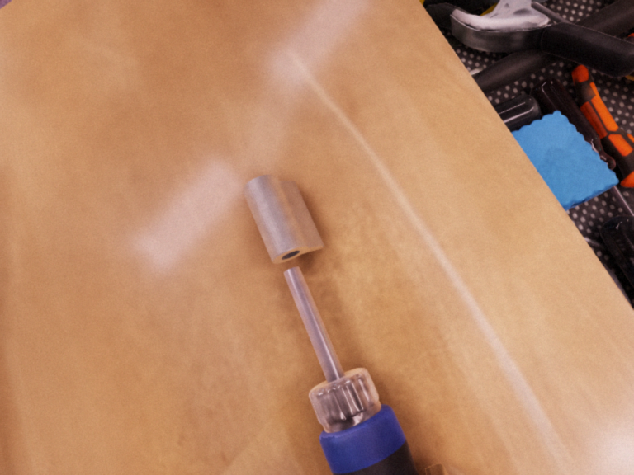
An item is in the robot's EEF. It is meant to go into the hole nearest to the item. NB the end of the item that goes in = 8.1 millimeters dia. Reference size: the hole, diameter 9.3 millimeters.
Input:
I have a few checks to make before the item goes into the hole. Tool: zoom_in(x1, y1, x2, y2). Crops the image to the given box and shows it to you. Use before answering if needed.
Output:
zoom_in(240, 220, 350, 330)
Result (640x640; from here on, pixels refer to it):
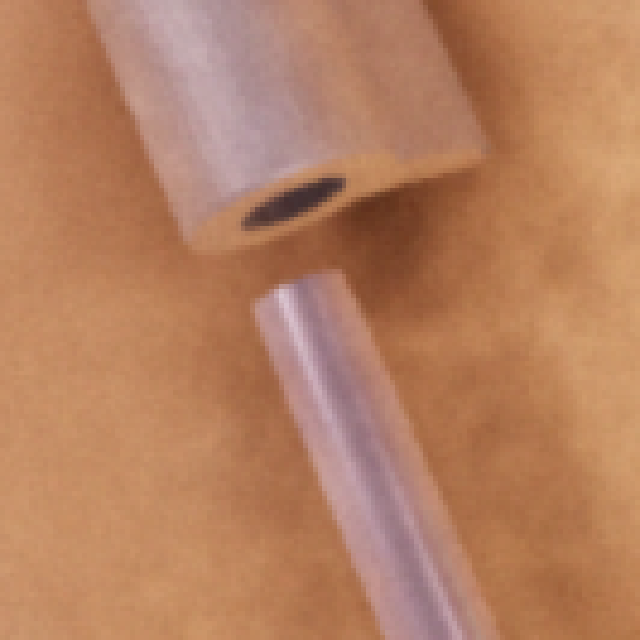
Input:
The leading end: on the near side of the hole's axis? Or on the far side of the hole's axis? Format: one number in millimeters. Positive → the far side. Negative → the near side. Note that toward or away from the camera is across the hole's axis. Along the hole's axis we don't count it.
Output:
0
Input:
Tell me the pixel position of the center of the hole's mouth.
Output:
(293, 203)
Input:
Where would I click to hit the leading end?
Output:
(297, 290)
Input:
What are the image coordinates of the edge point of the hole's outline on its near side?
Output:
(288, 190)
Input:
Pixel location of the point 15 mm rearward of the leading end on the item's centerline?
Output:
(370, 466)
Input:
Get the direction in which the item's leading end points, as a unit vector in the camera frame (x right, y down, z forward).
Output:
[-0.40, -0.88, 0.25]
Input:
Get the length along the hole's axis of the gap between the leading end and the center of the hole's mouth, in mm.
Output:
7
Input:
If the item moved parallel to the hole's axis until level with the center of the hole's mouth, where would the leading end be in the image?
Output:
(265, 216)
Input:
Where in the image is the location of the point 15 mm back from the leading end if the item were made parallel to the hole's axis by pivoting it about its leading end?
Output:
(372, 465)
